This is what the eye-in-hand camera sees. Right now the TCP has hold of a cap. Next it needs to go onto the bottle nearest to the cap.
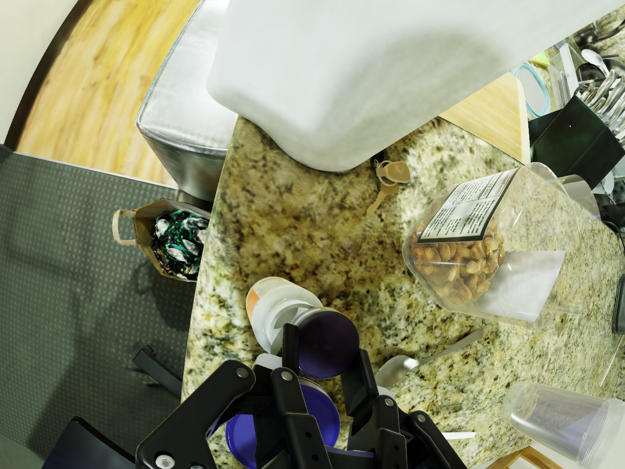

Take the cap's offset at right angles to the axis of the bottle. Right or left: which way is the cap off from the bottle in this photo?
It's off to the right.
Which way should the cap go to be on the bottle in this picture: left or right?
left
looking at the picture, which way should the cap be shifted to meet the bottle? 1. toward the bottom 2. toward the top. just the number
2
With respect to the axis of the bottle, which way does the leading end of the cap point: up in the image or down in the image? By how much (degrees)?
0°
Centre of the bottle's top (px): x=299, y=332
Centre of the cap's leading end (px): x=319, y=339
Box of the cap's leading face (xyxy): [285, 306, 351, 370]
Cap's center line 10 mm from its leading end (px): x=324, y=344
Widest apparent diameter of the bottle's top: 60 px
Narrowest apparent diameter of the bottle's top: 56 px
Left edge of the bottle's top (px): x=268, y=334
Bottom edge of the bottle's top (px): x=299, y=361
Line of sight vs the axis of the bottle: 20°
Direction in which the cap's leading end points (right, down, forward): [-0.25, 0.05, 0.97]
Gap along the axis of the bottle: 6 mm
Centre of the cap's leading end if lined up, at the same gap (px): x=301, y=335
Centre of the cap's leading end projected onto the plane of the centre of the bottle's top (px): x=316, y=336
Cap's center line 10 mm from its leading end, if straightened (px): x=324, y=344
